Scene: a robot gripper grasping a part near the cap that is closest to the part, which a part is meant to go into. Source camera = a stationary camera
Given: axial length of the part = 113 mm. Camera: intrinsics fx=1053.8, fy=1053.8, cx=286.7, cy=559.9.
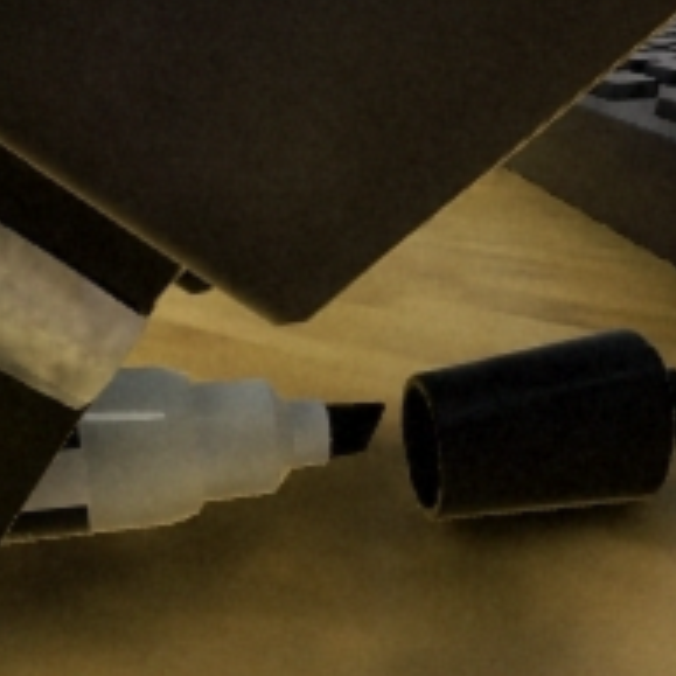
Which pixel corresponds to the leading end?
(384, 417)
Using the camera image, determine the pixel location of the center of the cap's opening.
(421, 448)
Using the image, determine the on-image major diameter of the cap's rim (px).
124
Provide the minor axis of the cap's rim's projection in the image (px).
32
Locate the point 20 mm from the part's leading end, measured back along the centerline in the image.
(198, 434)
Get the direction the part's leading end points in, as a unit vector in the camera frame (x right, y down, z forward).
[0.98, -0.11, 0.17]
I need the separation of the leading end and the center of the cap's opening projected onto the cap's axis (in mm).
2.8
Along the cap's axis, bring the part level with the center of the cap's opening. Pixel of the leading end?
(409, 413)
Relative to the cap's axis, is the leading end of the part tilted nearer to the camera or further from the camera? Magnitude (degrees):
2.6° further
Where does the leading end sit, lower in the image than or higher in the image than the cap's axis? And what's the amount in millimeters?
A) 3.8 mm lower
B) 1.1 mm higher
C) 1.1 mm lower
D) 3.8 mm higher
D
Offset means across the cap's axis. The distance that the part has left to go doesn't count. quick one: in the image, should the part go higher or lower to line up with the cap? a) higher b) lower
b
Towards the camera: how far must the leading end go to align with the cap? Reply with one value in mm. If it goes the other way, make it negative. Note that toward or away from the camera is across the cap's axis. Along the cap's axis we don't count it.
2.7
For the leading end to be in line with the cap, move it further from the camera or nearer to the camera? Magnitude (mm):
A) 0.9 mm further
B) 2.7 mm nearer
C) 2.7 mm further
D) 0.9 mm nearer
B
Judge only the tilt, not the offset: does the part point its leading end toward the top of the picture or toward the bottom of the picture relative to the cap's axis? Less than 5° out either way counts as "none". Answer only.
none
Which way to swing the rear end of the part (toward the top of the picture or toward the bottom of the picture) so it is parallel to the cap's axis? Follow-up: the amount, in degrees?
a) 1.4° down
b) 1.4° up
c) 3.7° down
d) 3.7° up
c
